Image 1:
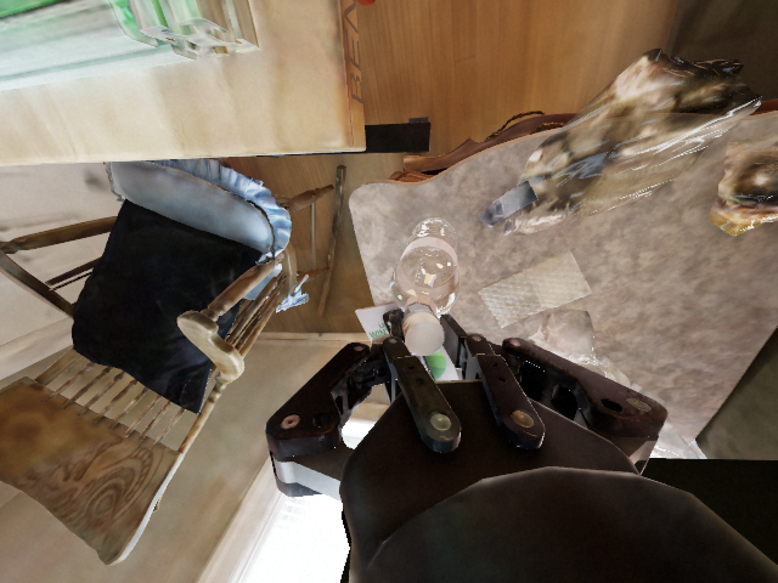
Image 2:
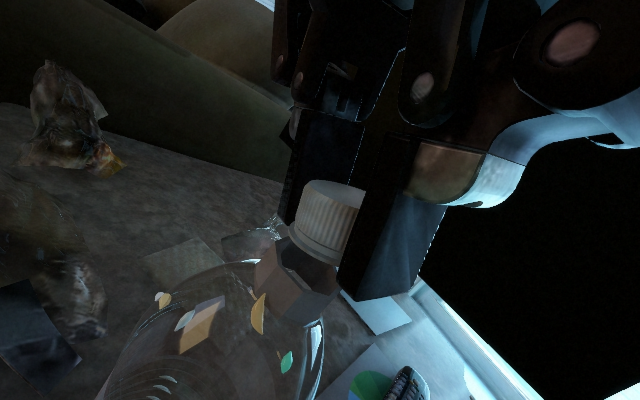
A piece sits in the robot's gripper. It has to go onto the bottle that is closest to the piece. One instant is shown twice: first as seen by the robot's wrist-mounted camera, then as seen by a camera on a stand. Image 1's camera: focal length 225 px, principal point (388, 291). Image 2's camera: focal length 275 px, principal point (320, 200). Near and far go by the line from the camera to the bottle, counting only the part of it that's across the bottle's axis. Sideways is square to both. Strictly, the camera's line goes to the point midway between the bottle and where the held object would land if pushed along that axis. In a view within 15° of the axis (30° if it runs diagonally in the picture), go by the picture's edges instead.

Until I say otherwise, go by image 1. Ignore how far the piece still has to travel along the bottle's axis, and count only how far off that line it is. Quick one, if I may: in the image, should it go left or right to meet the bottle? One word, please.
left
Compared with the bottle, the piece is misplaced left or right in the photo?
Right
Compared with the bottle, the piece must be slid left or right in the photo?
Left
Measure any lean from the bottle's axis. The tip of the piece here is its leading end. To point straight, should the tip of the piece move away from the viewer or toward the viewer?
toward
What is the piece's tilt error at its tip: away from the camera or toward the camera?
The tip is off by 15° away from the camera.
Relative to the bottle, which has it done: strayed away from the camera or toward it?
away
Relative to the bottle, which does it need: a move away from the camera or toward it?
toward
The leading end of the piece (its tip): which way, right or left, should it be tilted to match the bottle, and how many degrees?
Right, 14°
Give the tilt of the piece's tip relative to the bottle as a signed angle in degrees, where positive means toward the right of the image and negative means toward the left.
-14°
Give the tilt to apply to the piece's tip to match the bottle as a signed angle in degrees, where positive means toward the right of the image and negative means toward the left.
+14°
